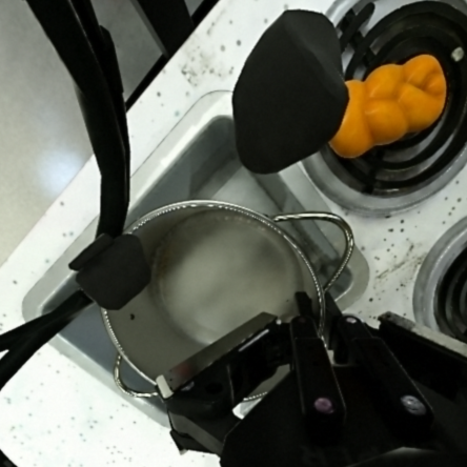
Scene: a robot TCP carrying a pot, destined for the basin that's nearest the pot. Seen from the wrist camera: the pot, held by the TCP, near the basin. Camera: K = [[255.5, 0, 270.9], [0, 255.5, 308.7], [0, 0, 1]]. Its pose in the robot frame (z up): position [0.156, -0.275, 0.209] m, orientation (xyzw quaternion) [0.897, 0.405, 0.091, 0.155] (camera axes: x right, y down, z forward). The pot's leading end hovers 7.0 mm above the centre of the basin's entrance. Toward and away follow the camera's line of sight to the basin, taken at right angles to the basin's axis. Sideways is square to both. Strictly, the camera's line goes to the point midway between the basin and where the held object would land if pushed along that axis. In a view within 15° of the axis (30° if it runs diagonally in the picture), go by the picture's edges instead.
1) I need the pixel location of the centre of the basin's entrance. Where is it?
[196, 299]
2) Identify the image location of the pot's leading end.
[229, 285]
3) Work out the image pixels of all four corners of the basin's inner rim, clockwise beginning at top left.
[226, 104], [360, 281], [177, 424], [32, 316]
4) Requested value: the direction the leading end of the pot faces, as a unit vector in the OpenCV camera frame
[-0.01, -0.42, 0.91]
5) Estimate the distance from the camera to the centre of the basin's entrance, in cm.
22.4 cm
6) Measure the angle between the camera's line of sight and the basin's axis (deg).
23
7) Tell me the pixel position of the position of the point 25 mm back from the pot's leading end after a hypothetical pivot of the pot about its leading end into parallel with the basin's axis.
[225, 295]
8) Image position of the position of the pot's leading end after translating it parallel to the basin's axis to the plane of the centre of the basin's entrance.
[230, 283]
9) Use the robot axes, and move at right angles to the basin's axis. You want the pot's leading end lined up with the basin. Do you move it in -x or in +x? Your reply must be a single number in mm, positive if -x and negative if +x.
+9.1
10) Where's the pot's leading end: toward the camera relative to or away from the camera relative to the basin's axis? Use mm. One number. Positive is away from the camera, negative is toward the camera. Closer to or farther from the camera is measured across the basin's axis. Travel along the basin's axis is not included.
-27.0
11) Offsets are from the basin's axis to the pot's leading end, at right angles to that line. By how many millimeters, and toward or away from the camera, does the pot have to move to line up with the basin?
27.0 mm away from the camera.
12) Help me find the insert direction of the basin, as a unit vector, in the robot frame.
[0.00, 0.00, -1.00]
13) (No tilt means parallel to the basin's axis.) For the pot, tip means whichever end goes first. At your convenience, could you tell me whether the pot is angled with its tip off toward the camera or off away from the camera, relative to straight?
Toward
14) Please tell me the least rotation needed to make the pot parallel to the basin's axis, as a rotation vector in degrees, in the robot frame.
[-4, -2, 0]
